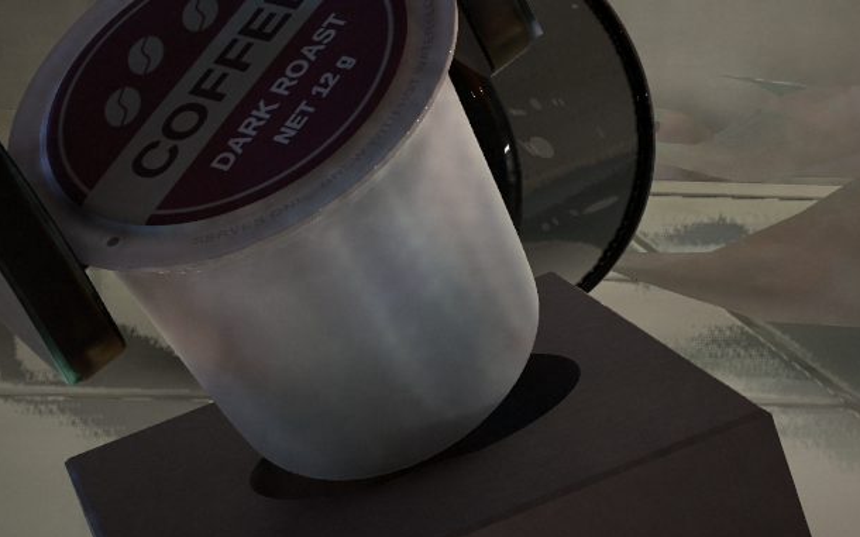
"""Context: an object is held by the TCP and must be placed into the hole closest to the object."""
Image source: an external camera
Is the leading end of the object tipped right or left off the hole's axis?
Right

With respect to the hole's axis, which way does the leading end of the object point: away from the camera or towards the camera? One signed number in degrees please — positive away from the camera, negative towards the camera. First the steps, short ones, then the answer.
If it were straight, the object would be seen about 76° from end-on
It's seen about 47° from end-on
Its rear end leans 76 - 47 = 29° towards the camera, so its leading end points away from the camera
Answer: +29
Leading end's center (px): [388, 354]
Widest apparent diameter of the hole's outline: 349 px
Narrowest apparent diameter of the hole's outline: 92 px
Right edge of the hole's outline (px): [579, 365]
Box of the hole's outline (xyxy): [250, 353, 580, 499]
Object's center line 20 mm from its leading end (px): [320, 239]
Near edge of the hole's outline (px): [430, 470]
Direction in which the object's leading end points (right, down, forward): [0.36, 0.64, 0.68]
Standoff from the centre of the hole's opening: 8.9 mm
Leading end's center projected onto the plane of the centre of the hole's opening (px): [414, 426]
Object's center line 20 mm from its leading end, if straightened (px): [330, 191]
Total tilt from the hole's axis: 31°
